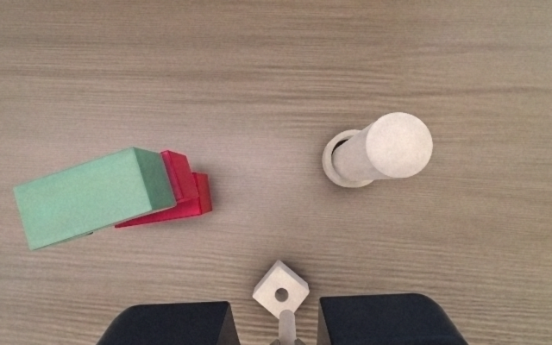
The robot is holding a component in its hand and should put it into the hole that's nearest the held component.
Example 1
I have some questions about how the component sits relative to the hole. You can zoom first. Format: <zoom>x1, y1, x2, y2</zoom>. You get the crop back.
<zoom>240, 245, 340, 345</zoom>
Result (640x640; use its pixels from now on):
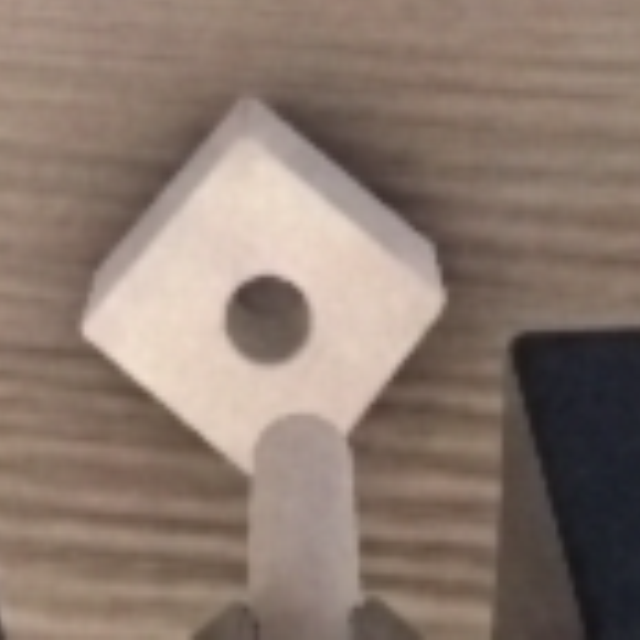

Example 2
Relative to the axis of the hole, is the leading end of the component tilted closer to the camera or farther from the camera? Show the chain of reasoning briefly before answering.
Leading end at [301, 456]
20 mm back along its center line: [305, 613]
If it were straight, that would be at [303, 576]
The difference has a component of 39.4 px farther from the camera
At about 12.86 px/mm, that's 39.4 / 12.86 = 3.1 mm
Its rear end leans asin(3.1 / 20) = 9° that way, so its leading end points closer to the camera
Final answer: Closer

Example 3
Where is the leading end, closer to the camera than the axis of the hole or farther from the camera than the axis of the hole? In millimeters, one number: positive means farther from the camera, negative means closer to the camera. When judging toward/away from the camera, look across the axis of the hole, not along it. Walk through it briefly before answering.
Leading end at [301, 456], hole at [268, 321]
Gap along the axis ≈ 32.9 mm
Pushed straight in, it lands at [298, 313]
Its miss has a component of 8.1 px closer to the camera
Scale that way ≈ 9.29 px/mm
Offset = 8.1 / 9.29 = 0.9 mm
Final answer: -0.9
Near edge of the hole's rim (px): [268, 277]
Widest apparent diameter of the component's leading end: 99 px
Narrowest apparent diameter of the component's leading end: 92 px
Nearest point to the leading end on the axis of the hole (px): [265, 465]
